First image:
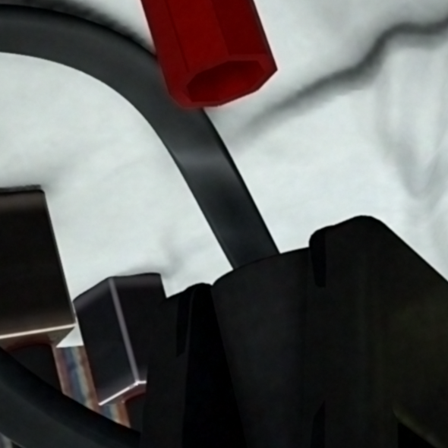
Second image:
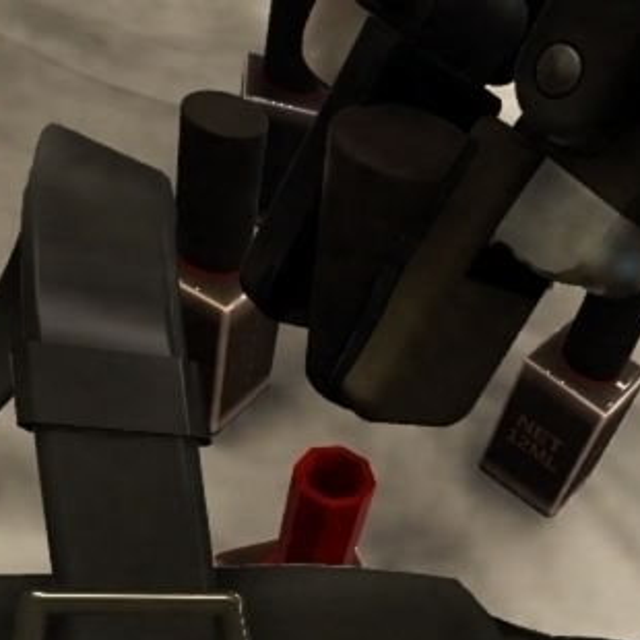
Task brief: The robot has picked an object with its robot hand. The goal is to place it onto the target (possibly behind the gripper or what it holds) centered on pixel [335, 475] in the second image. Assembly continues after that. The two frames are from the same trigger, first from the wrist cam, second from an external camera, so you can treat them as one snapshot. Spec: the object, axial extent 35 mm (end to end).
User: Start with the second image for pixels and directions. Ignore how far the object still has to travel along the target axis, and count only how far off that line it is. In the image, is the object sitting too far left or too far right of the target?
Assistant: Right
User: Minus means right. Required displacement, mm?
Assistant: 1 mm
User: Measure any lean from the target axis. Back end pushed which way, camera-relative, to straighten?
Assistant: Toward the camera.
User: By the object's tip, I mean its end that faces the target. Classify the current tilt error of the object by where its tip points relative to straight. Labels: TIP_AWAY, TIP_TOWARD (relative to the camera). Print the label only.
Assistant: TIP_TOWARD
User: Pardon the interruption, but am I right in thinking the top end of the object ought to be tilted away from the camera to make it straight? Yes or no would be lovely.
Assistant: No
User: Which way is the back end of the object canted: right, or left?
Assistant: It's canted left.
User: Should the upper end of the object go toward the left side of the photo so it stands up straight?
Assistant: No
